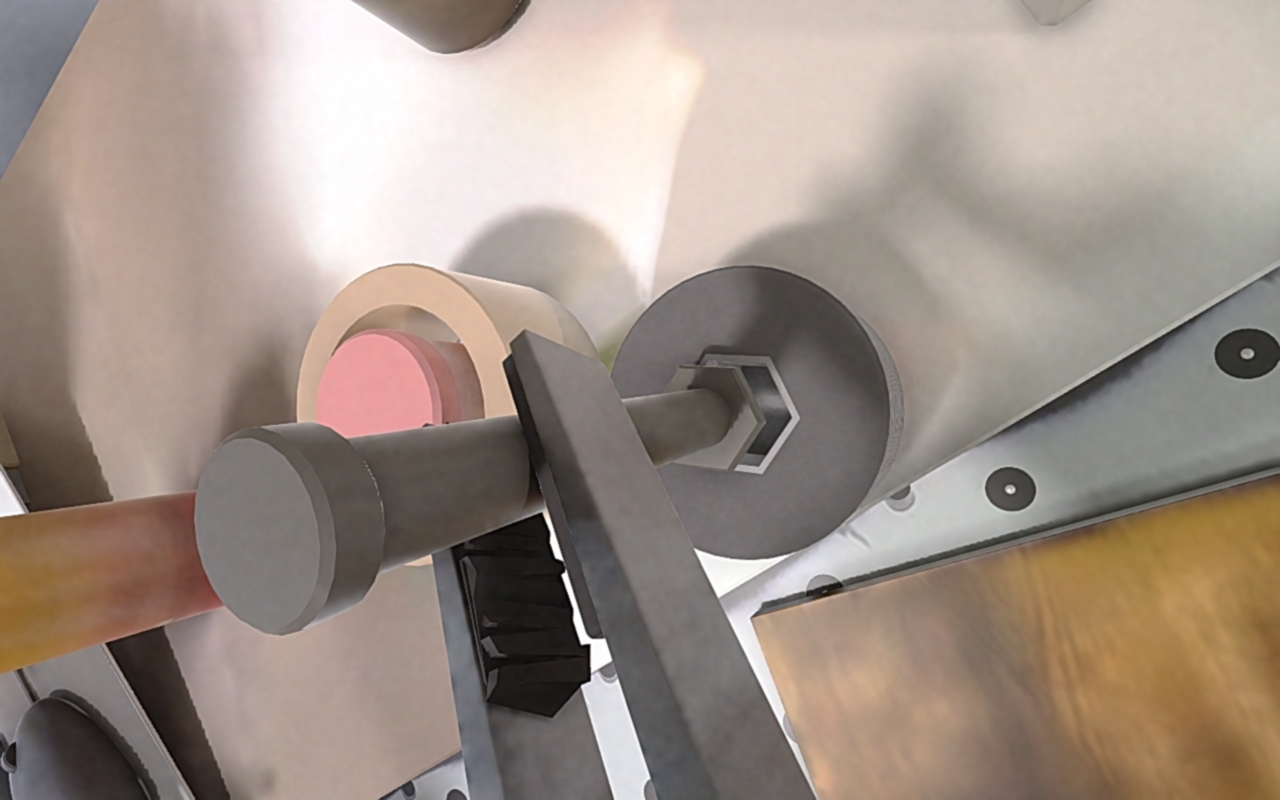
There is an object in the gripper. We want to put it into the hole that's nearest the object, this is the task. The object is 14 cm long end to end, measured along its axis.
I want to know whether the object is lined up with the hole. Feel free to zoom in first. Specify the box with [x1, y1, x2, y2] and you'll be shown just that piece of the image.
[320, 200, 780, 660]
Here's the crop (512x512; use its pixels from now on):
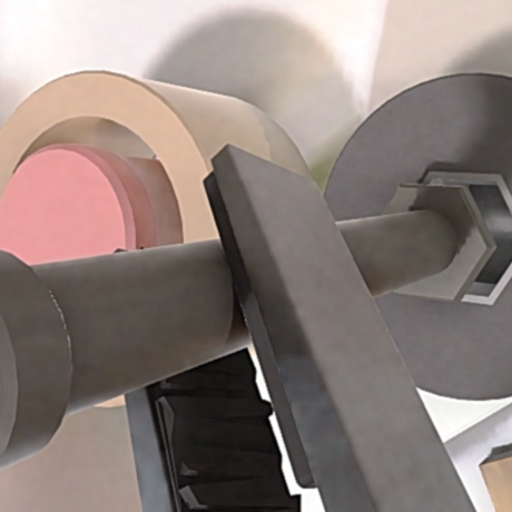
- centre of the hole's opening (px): (460, 236)
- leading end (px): (434, 240)
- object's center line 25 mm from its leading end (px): (399, 248)
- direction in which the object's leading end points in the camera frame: [0.43, -0.05, 0.90]
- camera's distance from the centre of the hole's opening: 19.9 cm
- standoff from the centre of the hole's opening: 6.6 mm
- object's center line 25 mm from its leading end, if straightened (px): (397, 243)
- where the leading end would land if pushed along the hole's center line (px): (443, 240)
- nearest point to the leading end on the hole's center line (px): (452, 237)
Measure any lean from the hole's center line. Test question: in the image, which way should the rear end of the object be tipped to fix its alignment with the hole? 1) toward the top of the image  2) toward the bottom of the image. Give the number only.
1
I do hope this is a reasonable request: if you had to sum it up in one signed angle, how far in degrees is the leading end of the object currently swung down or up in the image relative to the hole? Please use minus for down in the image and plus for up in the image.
+3°
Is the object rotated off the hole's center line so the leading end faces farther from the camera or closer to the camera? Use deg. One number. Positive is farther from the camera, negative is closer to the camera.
+1
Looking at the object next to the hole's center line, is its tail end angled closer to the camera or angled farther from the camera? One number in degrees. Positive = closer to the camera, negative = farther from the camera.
+1
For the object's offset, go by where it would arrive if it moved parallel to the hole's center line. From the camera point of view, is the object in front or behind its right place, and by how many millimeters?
Behind, 4.9 mm
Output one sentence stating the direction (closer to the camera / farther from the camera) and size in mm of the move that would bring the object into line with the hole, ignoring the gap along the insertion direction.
Move it 4.9 mm closer to the camera.
